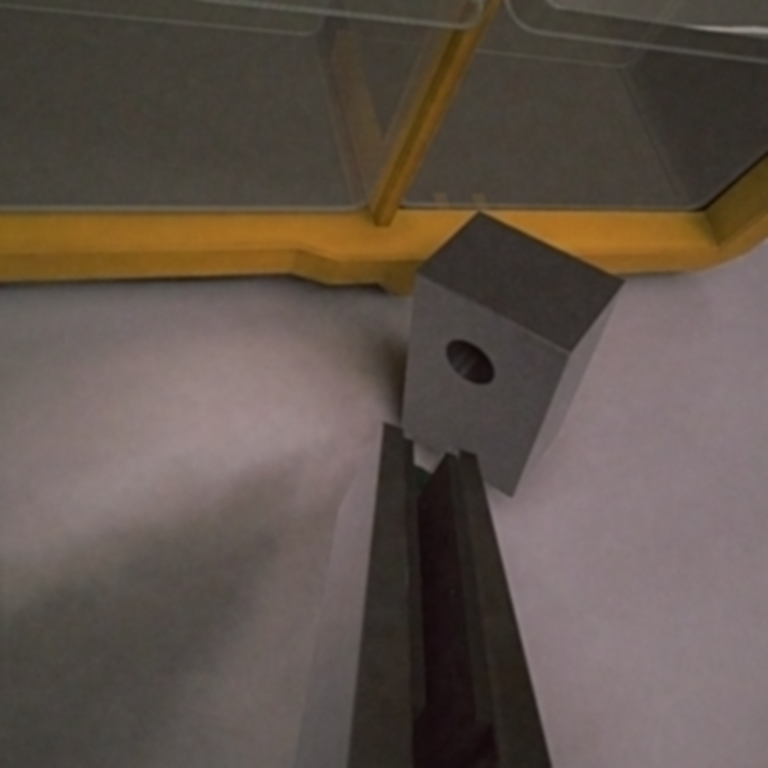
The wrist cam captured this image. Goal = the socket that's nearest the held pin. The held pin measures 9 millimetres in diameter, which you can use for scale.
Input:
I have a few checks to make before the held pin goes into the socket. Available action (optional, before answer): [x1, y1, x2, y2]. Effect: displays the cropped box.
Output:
[320, 290, 570, 540]
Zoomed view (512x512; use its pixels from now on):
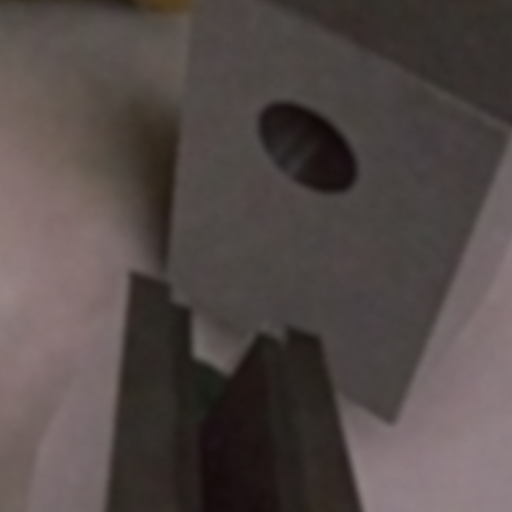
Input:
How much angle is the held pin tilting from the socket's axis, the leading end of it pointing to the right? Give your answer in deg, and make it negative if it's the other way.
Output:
0
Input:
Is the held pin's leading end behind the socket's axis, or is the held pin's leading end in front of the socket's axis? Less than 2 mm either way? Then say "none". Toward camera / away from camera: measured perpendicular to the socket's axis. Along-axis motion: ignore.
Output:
behind
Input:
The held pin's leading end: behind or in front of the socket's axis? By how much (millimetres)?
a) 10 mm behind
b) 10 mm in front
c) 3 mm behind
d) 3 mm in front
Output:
c
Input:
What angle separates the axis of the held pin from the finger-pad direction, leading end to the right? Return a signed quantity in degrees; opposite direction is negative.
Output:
26
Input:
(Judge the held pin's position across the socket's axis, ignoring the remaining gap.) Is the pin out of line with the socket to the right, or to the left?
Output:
right
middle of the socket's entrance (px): (307, 148)
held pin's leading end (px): (267, 322)
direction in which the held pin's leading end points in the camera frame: [0.61, -0.63, 0.48]
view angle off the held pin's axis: 62 deg
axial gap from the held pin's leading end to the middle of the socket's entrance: 18 mm
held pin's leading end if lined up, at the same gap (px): (211, 256)
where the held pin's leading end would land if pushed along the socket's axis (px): (358, 211)
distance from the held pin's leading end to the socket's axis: 9 mm
